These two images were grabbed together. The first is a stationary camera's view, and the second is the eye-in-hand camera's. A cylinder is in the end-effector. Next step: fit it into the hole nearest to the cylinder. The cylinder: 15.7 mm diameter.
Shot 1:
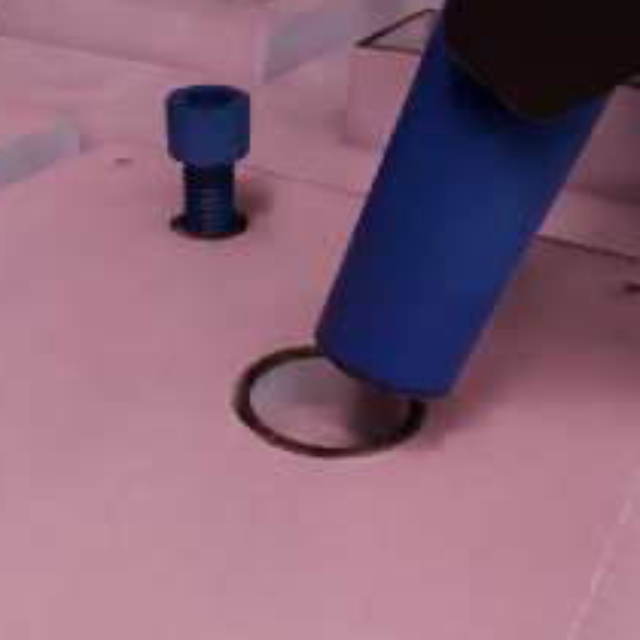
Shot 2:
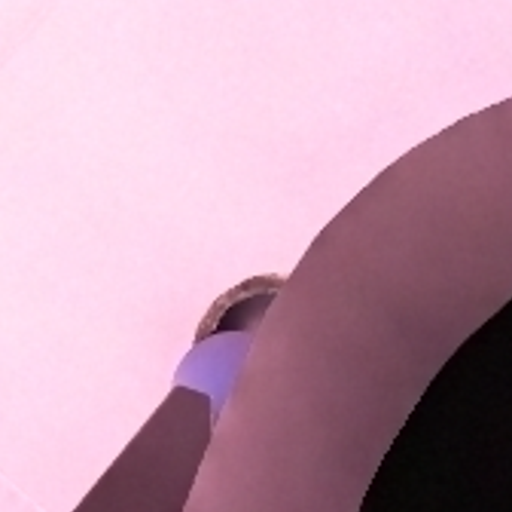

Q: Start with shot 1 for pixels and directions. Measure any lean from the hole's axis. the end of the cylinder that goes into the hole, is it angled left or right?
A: left
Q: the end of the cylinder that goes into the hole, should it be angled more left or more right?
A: right
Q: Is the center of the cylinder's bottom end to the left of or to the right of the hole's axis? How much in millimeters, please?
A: 5.2 mm right
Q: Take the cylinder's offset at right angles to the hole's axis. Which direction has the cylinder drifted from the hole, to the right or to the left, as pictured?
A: It has drifted to the right.
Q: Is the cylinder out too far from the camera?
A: No
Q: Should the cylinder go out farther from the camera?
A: Yes
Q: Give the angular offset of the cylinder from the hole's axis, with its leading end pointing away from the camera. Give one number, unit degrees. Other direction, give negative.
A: -9.2
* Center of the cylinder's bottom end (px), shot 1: (382, 360)
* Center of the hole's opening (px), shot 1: (329, 396)
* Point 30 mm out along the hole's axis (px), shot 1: (359, 130)
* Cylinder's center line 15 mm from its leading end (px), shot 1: (446, 222)
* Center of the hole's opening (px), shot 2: (274, 360)
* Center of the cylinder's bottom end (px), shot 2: (232, 392)
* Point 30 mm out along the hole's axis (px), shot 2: (284, 360)
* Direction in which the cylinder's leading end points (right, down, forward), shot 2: [-0.13, -0.02, 0.99]
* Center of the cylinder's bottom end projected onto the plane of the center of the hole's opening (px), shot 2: (232, 390)
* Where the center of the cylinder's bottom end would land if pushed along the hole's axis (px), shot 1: (372, 425)
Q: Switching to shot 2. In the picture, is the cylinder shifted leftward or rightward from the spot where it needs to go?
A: It's shifted leftward.
